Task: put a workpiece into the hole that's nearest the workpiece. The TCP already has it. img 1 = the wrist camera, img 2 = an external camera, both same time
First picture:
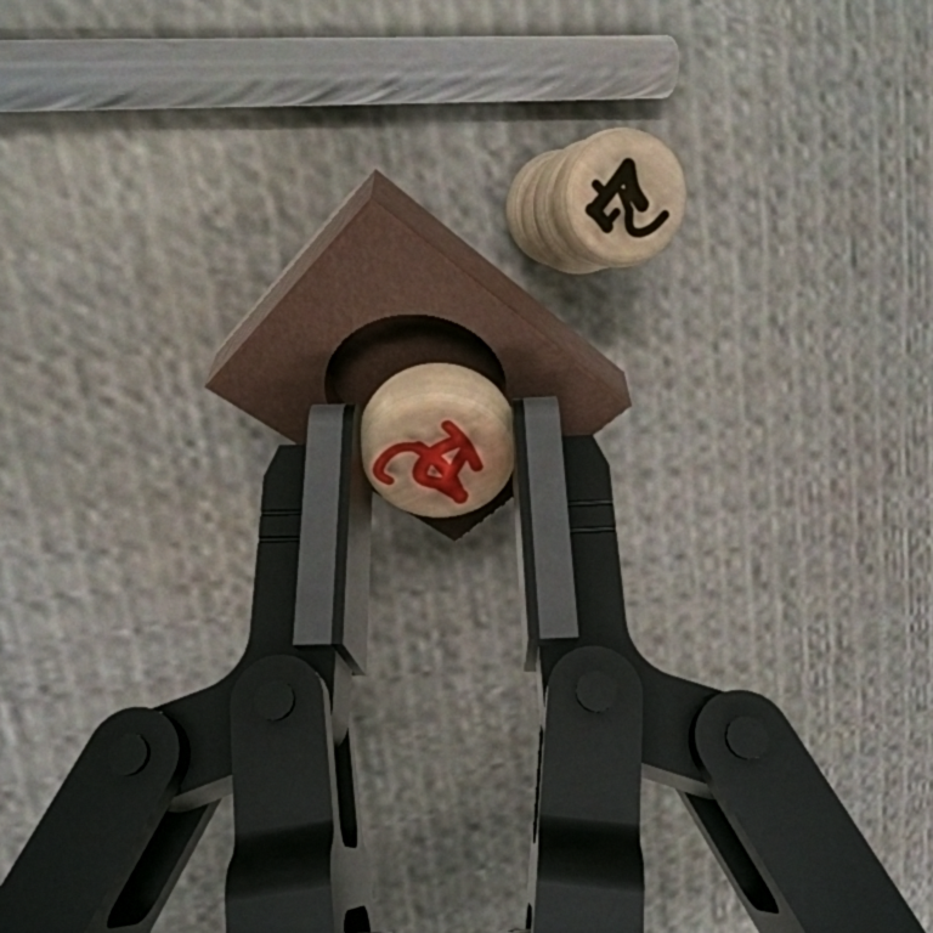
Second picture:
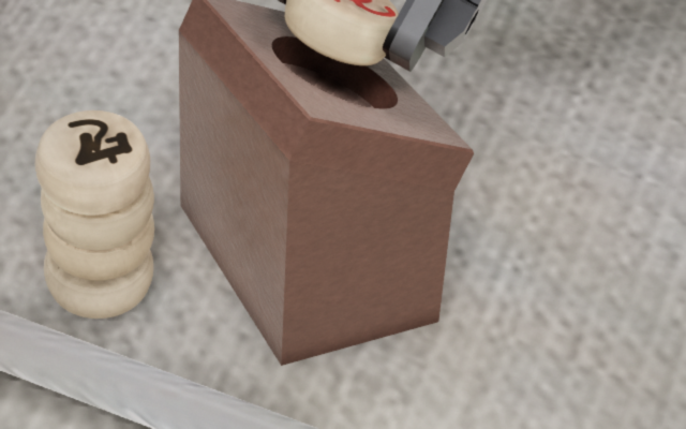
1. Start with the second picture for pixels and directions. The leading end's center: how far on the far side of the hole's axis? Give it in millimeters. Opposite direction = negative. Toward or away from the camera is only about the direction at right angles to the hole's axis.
+2
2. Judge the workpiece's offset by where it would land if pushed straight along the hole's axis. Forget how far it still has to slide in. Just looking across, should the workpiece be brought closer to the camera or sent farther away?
closer
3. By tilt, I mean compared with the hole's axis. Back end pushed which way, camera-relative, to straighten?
Away from the camera.
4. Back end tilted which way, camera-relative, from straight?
Toward the camera.
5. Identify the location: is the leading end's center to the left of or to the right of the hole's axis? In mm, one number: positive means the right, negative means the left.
-4
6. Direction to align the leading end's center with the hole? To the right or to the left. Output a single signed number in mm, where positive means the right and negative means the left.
+4
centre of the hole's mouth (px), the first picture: [415, 392]
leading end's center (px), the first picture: [439, 422]
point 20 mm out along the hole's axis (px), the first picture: [410, 472]
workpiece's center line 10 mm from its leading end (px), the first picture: [438, 458]
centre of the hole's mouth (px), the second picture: [335, 72]
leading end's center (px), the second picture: [332, 39]
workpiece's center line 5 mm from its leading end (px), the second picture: [341, 19]
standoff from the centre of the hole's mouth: 6 mm
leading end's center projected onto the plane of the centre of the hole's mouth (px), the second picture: [321, 61]
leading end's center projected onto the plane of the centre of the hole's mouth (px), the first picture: [440, 400]
